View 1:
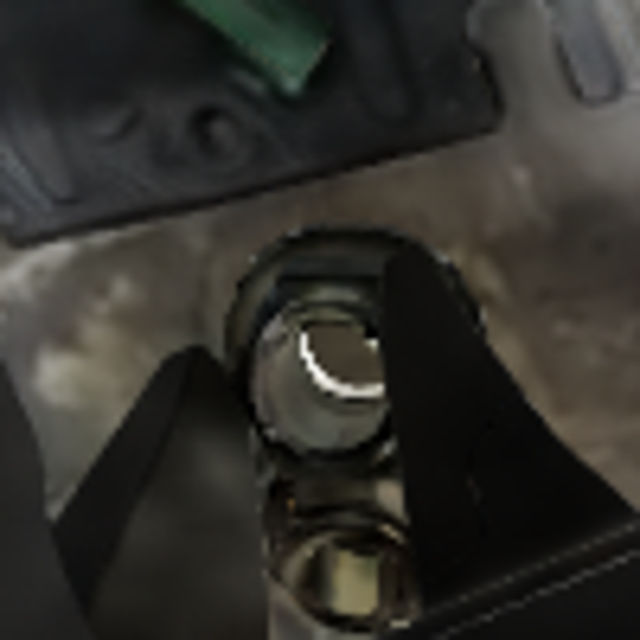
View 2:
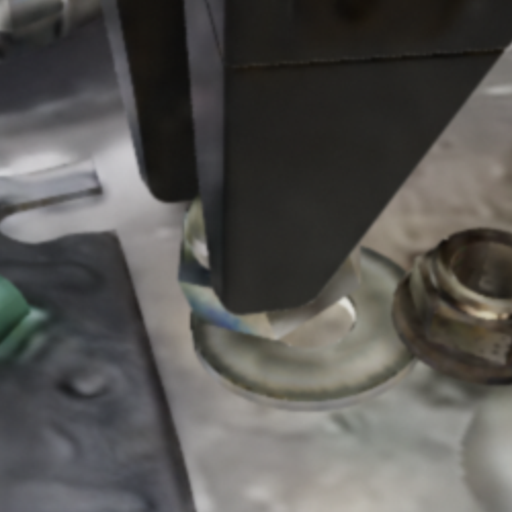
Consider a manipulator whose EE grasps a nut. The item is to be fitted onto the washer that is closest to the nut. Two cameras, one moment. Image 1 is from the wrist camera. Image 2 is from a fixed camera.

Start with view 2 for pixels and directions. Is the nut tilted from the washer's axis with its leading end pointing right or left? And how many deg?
16° right
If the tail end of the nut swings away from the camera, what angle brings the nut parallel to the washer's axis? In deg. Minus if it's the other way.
1
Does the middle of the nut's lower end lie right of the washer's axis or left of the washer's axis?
Left
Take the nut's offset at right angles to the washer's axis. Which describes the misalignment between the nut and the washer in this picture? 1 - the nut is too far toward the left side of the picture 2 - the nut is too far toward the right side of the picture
1
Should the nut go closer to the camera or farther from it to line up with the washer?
Closer
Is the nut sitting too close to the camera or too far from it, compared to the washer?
Too far
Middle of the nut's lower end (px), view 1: (348, 356)
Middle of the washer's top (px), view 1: (354, 352)
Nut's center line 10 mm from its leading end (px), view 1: (329, 387)
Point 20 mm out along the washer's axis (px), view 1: (324, 470)
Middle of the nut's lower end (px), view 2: (279, 270)
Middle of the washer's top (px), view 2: (309, 314)
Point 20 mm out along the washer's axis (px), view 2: (305, 176)
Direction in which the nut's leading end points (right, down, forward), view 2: [0.28, 0.54, 0.80]
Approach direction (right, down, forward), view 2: [0.01, 0.58, 0.81]
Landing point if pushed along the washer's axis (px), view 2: (281, 311)
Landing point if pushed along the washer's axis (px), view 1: (356, 323)
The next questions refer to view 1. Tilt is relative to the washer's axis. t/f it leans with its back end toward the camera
true
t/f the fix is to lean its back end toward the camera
false
